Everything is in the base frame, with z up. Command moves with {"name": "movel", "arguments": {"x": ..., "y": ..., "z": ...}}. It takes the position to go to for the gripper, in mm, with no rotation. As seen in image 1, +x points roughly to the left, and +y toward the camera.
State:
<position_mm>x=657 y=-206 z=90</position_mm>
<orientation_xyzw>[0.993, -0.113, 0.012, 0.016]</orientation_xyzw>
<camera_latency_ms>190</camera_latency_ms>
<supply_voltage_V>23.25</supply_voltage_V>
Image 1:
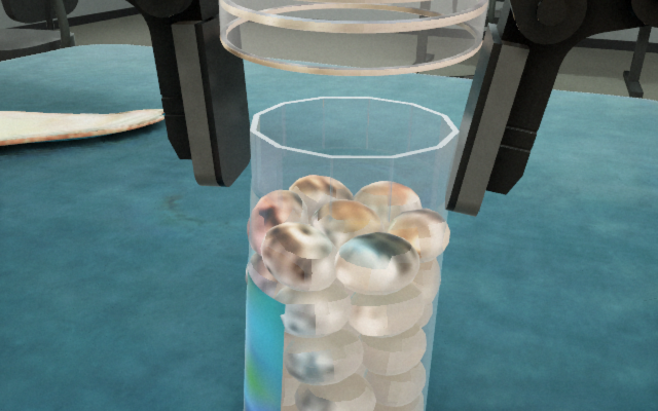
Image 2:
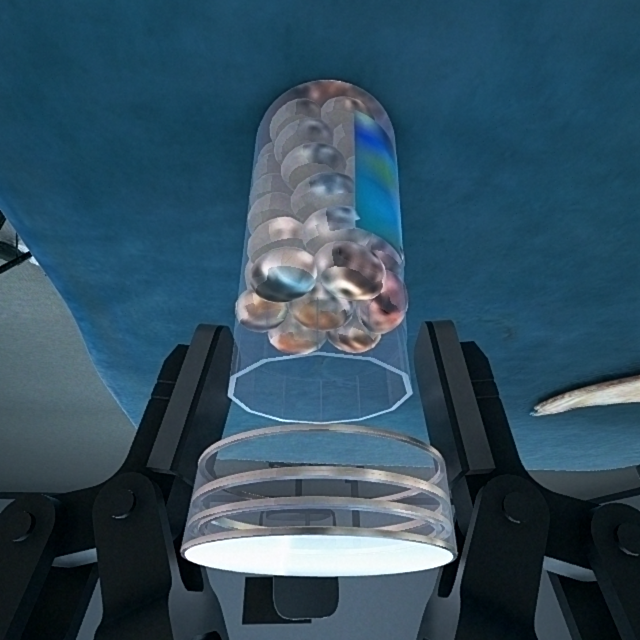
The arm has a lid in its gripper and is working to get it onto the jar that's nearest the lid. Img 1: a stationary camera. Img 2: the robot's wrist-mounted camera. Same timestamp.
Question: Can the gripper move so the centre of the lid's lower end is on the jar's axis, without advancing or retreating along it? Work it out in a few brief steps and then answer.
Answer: Now at x=657 y=-206 z=90
Move by x=-2 y=-5 z=0
x: 657 - 2 = 655
y: -206 - 5 = -211
z: 90 + 0 = 90
Answer: {"name": "movel", "arguments": {"x": 655, "y": -211, "z": 90}}
